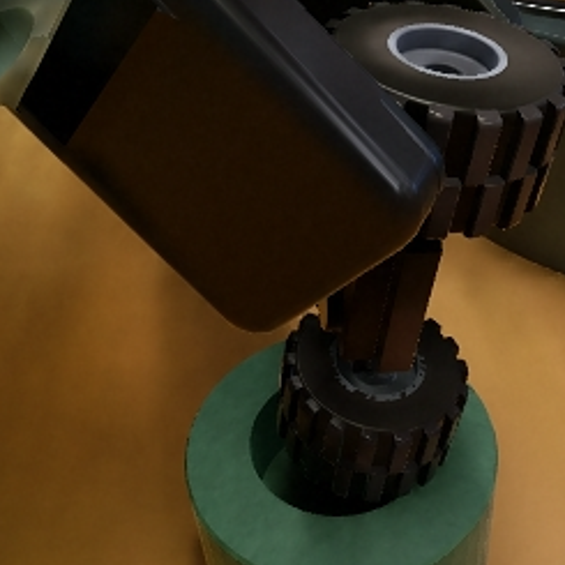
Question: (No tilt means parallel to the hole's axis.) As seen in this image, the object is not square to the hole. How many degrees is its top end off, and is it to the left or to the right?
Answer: 9 degrees, to the right
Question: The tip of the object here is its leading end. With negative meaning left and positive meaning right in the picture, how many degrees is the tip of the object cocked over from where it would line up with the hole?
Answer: -9°
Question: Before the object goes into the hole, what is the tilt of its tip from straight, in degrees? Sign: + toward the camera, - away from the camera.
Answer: -5°
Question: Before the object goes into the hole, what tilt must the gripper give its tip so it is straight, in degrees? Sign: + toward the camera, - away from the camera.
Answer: +5°
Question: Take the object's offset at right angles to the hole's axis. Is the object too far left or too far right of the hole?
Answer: right
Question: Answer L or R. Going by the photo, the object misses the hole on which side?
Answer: R
